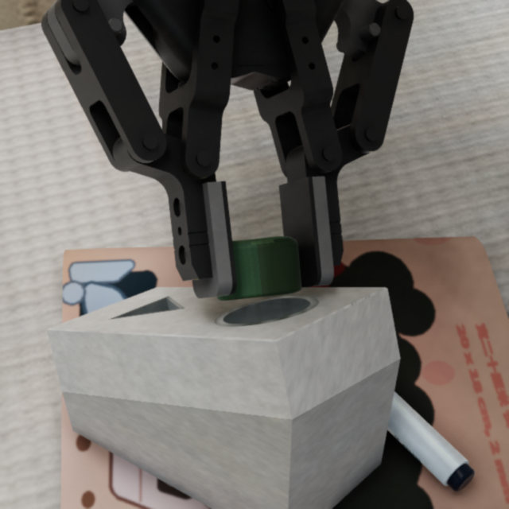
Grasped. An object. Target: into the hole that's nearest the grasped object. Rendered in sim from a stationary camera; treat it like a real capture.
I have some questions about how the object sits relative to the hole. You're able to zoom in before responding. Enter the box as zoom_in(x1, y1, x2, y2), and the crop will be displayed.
zoom_in(200, 210, 370, 380)
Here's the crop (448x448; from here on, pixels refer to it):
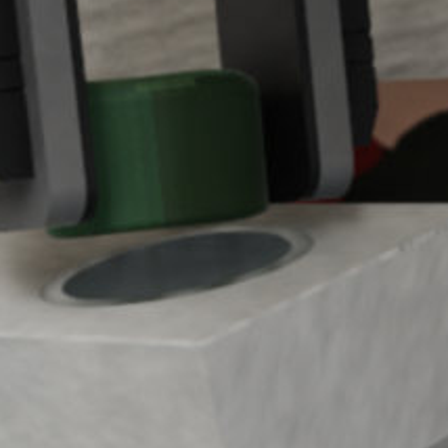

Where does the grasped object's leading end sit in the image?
[160, 228]

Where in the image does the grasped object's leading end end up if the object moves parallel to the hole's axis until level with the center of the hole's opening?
[167, 265]

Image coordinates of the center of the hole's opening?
[177, 264]

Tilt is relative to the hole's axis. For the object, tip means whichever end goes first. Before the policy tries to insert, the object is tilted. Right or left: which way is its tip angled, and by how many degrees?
Left, 6 degrees

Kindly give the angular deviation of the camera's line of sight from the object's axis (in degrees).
89°

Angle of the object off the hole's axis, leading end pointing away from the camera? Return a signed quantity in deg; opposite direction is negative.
-11

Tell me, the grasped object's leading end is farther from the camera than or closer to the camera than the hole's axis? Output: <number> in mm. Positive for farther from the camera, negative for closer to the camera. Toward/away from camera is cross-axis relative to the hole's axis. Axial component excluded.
0.9
